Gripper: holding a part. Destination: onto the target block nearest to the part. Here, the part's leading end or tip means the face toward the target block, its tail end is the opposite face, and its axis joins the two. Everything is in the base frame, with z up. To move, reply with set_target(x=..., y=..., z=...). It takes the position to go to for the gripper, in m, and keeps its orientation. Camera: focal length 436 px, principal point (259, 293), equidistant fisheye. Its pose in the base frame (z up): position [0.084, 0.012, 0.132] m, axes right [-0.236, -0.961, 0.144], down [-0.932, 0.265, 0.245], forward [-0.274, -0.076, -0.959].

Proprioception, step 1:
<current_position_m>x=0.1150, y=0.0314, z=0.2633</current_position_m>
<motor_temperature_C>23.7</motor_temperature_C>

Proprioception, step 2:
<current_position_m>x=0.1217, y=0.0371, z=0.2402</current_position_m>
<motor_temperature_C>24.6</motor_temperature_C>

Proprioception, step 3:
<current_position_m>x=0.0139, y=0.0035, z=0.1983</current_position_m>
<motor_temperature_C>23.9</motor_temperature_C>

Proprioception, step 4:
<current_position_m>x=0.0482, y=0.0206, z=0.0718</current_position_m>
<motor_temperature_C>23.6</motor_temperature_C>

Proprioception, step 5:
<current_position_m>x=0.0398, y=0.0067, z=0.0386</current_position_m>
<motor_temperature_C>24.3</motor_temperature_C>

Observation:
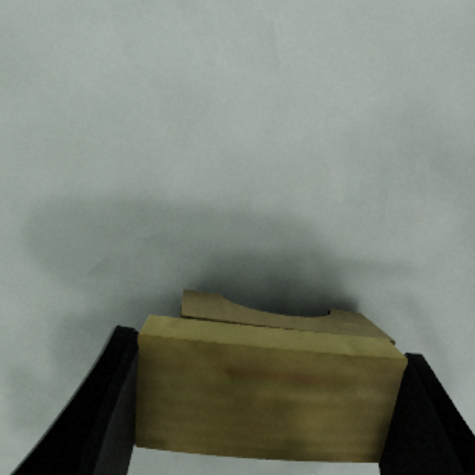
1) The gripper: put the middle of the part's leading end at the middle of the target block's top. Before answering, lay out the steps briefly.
Now at x=0.0398, y=0.0067, z=0.0386
Move by x=-0.0043, y=-0.0055, z=-0.0053
x: 0.0398 - 0.0043 = 0.0355
y: 0.0067 - 0.0055 = 0.0012
z: 0.0386 - 0.0053 = 0.0333
Answer: set_target(x=0.0355, y=0.0012, z=0.0333)
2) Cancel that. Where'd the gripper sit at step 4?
x=0.0482, y=0.0206, z=0.0718
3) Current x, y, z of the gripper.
x=0.0398, y=0.0067, z=0.0386
